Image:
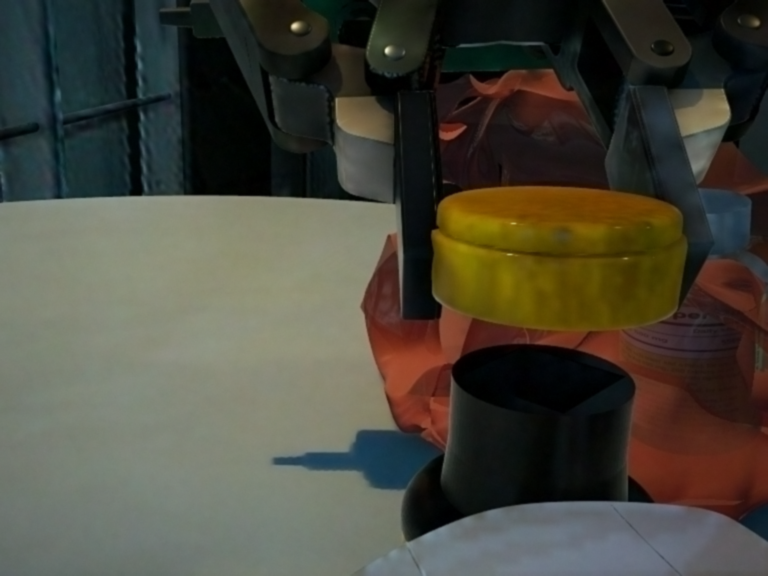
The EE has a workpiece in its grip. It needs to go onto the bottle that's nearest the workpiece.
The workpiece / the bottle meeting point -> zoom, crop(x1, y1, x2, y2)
crop(380, 110, 740, 470)
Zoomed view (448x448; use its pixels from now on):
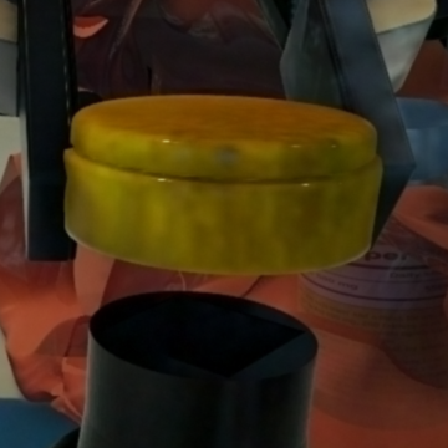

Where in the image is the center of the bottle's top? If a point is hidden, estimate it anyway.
(201, 330)

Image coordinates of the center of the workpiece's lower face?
(214, 228)

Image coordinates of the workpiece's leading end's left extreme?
(66, 219)

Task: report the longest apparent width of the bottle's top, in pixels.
231 px

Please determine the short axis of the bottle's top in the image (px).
89 px

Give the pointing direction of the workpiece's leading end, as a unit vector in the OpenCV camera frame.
[-0.01, 0.96, 0.26]

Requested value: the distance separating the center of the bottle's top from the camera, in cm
15.4 cm

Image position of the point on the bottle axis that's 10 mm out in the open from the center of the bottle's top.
(207, 263)

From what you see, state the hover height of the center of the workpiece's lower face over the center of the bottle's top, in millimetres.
15.8 mm

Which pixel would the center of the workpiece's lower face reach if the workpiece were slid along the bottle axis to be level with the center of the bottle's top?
(205, 337)

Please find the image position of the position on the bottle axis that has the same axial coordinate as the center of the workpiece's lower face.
(210, 223)

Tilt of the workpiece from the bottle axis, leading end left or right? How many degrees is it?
right, 1°

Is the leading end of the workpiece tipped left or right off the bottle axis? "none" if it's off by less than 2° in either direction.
none

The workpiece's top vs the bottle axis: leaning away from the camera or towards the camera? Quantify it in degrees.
away, 2°

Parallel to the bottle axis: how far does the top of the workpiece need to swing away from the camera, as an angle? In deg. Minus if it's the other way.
-2

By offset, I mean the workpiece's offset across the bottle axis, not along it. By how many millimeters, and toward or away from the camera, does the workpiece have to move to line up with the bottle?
2.2 mm away from the camera.

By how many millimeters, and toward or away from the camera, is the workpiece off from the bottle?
2.2 mm toward the camera.
